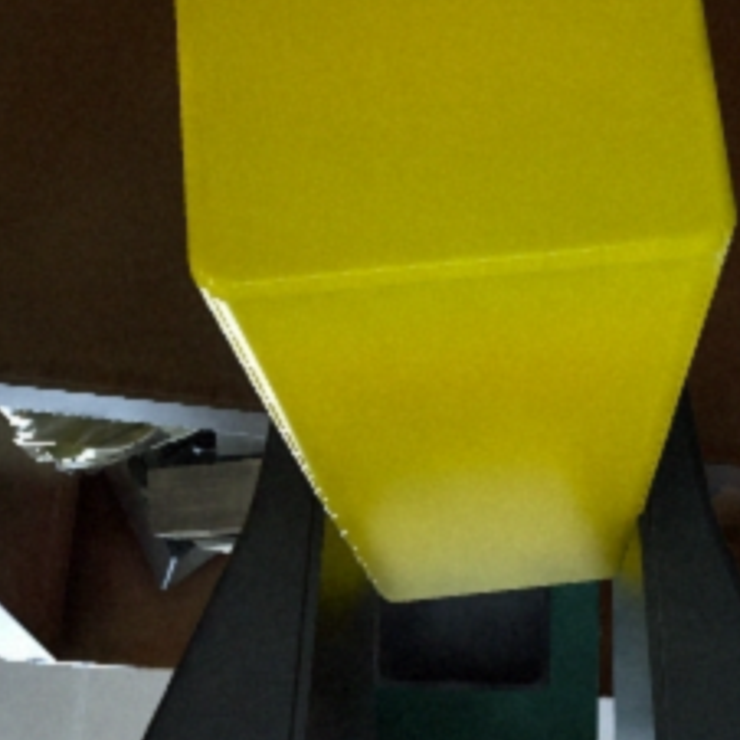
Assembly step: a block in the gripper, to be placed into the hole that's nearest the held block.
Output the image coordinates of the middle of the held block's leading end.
[489, 471]
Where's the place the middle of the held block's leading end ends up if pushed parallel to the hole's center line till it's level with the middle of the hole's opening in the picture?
[529, 596]
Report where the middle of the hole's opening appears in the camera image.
[462, 599]
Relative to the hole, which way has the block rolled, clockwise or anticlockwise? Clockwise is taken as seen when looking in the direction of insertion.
anticlockwise
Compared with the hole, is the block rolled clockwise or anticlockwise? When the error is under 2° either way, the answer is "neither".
anticlockwise
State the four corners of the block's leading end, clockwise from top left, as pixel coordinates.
[356, 369], [595, 343], [627, 578], [377, 606]
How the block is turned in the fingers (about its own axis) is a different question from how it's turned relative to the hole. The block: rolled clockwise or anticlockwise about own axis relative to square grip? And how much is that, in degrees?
6.7° anticlockwise
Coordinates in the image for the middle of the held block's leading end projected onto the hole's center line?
[384, 477]
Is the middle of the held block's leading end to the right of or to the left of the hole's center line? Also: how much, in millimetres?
11.8 mm right
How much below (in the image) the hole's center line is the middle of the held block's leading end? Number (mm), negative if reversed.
-0.6
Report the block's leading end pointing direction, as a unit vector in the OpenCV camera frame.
[-0.02, 0.25, 0.97]
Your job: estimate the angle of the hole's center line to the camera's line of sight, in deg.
10.8
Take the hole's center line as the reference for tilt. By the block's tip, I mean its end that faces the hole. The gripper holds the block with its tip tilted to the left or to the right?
The tip is tilted to the left.
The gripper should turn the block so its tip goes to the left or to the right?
So the tip goes to the right.
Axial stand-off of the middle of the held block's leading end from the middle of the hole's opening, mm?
Unclear from nearly end-on: roughly 75 to 99 mm. A side view would settle it.
